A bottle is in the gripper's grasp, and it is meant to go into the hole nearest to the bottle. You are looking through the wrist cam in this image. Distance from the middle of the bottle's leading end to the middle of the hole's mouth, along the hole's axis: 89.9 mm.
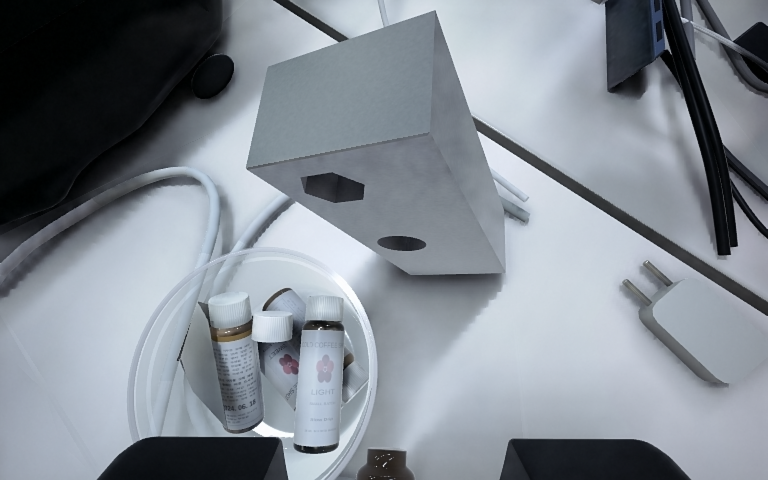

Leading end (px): (387, 449)
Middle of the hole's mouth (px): (401, 243)
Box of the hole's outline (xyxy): [377, 235, 426, 251]
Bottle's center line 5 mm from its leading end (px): (386, 463)
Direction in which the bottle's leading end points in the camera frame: [0.06, -0.92, 0.39]
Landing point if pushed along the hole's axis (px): (400, 240)
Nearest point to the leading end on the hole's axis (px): (388, 446)

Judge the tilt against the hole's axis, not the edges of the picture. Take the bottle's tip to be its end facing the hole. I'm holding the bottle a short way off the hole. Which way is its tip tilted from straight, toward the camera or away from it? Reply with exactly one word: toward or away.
away

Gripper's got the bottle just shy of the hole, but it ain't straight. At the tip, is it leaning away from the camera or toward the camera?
Away

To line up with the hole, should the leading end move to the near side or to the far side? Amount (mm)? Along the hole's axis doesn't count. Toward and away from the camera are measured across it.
Far side, 6.2 mm
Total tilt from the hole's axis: 6°
